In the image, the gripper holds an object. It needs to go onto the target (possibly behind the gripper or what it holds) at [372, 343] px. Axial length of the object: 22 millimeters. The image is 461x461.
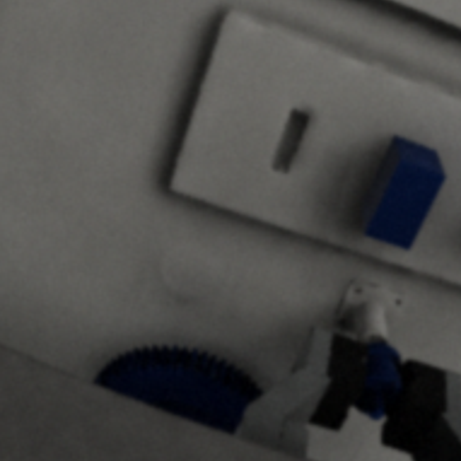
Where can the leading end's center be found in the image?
(375, 362)
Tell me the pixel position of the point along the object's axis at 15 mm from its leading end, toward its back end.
(376, 398)
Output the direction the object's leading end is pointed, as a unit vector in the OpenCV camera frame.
[-0.01, -0.35, 0.94]
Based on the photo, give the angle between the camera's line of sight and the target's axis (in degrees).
38°
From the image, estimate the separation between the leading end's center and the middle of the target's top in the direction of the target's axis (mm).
11 mm
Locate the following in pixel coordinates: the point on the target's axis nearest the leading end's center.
(374, 368)
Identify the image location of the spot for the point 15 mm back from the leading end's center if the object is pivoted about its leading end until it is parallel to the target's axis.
(379, 401)
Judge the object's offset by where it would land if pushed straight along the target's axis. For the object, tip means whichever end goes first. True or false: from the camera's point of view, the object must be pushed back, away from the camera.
True
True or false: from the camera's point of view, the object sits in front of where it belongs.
True
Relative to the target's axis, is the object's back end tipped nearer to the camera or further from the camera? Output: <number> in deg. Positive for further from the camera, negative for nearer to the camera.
-4
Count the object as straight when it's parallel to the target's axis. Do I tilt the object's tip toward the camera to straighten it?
Yes.
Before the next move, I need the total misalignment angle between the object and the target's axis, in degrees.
5°
